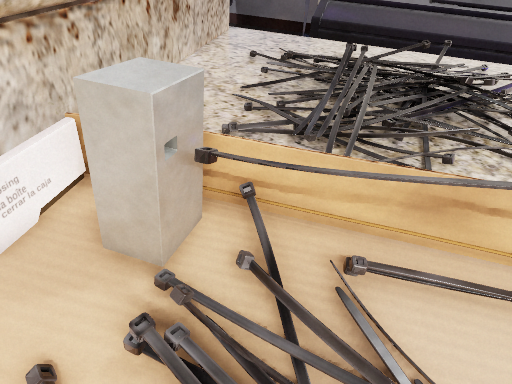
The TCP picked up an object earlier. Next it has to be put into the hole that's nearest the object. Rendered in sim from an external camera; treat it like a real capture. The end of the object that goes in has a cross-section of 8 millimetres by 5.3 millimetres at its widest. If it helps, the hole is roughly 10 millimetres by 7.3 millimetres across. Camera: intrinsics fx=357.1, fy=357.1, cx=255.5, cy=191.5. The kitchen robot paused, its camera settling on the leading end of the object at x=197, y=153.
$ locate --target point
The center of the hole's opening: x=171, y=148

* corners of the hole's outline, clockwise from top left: x=164, y=144, x=177, y=135, x=177, y=151, x=164, y=161
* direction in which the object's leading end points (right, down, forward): [-0.94, -0.15, 0.29]
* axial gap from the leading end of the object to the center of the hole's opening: 11.3 mm
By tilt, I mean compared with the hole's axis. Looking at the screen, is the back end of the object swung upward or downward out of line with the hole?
upward
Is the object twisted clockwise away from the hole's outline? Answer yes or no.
Yes
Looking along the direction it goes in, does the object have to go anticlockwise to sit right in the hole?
Yes
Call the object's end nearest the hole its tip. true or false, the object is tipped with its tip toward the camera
false
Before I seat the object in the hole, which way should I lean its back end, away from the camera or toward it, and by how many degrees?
Away from the camera, by 4 degrees.
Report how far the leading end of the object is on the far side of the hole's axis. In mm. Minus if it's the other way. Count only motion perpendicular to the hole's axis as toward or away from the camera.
0.2
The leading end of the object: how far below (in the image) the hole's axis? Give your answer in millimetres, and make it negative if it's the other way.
-0.3
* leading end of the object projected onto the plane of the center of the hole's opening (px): x=171, y=147
